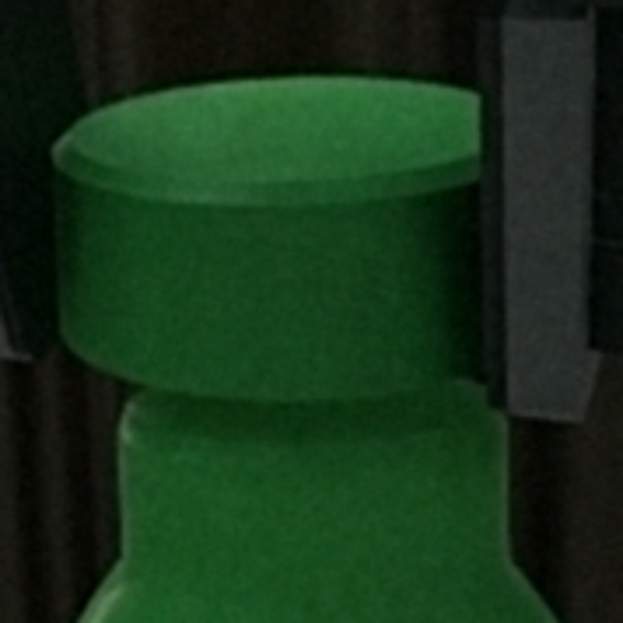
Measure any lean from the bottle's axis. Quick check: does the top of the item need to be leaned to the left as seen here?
Yes.
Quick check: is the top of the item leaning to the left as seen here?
No.
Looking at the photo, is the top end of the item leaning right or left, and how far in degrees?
Right, 2°
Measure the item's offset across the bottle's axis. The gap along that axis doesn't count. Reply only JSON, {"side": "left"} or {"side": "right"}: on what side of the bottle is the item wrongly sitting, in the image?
{"side": "left"}
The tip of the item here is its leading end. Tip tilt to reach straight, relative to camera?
9° toward the camera.
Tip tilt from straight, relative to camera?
9° away from the camera.
